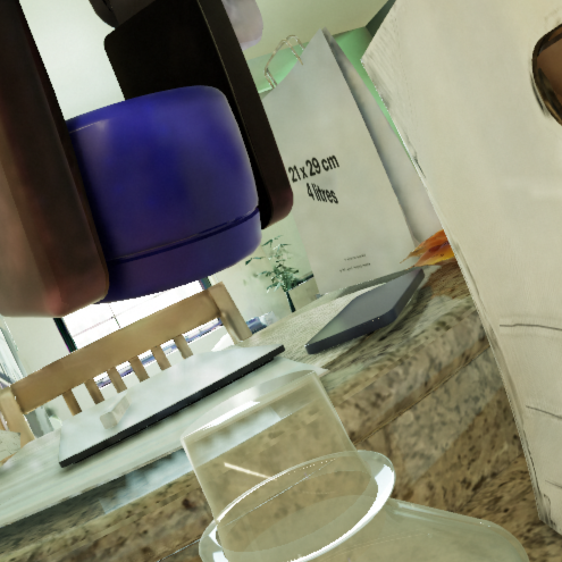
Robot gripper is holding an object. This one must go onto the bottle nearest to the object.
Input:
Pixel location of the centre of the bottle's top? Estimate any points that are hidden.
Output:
(246, 405)
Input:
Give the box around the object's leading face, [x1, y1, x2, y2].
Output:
[62, 236, 263, 306]
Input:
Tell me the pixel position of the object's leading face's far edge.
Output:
(159, 250)
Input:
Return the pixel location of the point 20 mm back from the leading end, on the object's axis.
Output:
(119, 126)
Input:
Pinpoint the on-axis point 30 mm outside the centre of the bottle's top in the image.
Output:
(157, 226)
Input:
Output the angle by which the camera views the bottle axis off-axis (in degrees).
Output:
78°
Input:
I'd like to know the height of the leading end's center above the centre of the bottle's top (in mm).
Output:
23.5 mm
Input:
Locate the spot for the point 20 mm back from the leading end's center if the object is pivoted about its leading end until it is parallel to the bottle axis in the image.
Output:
(97, 144)
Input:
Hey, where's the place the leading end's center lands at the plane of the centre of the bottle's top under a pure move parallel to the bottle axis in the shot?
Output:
(237, 420)
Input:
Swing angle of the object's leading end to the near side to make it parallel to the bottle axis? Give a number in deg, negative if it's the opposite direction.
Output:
+16
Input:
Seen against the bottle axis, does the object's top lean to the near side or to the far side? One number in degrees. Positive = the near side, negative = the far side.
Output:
+16
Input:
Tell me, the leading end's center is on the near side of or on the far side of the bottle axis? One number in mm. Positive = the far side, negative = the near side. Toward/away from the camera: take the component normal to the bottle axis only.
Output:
-6.4
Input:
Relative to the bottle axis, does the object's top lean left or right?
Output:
right
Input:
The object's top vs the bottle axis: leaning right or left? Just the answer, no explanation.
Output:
right
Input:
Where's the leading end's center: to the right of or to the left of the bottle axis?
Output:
left
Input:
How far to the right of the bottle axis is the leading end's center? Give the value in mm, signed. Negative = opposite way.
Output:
-2.1
